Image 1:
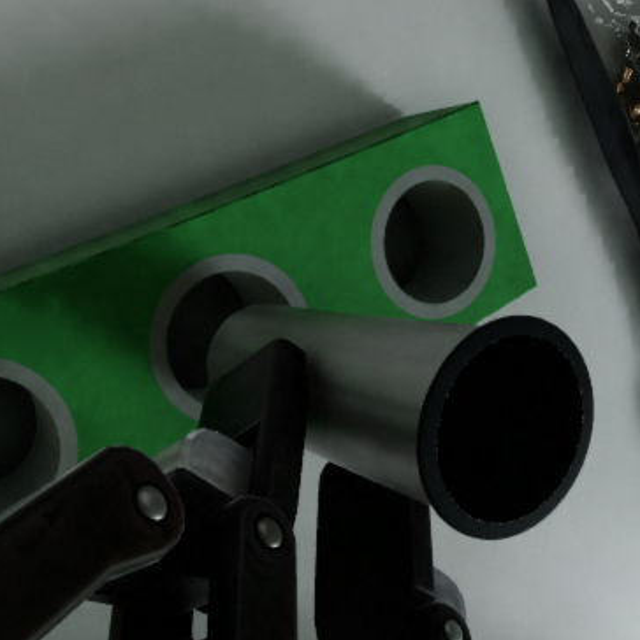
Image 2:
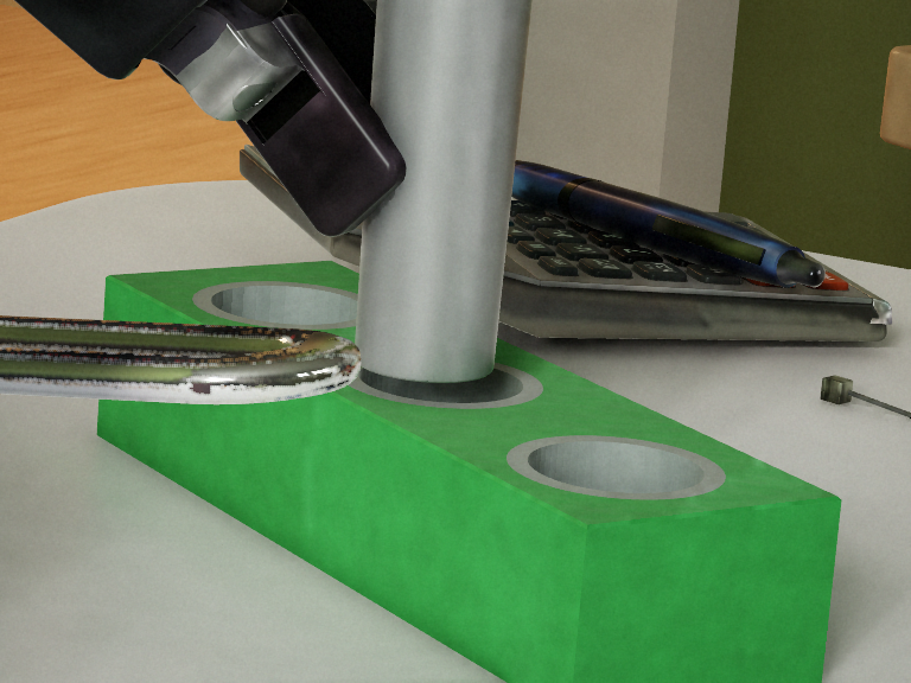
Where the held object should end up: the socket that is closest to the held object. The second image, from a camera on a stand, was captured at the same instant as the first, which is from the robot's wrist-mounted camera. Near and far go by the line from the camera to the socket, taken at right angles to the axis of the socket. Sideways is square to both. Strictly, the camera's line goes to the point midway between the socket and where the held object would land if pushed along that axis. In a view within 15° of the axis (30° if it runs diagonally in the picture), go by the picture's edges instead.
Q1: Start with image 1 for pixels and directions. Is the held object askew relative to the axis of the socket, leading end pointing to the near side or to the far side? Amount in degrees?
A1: Near side, 0.2°

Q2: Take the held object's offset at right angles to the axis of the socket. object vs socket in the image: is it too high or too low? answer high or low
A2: low

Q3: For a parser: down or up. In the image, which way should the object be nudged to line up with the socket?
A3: up

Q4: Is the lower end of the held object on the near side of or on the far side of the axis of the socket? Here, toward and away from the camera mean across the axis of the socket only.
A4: Far side

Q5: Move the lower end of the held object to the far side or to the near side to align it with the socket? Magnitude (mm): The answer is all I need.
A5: Near side, 6.1 mm
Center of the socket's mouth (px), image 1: (234, 341)
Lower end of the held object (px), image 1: (262, 362)
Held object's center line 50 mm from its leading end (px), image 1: (389, 398)
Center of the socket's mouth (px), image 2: (441, 380)
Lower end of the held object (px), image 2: (423, 364)
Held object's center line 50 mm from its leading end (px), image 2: (445, 107)
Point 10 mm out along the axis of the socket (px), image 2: (445, 329)
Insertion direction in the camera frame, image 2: [-0.08, 0.97, 0.25]
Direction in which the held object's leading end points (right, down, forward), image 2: [-0.08, 0.96, 0.25]
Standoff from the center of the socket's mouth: 4.3 mm
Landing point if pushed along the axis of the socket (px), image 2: (421, 386)
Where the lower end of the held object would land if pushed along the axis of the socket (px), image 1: (254, 360)

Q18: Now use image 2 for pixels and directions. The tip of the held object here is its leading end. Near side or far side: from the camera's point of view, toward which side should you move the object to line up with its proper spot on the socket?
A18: Far side

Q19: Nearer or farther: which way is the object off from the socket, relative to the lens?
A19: Nearer
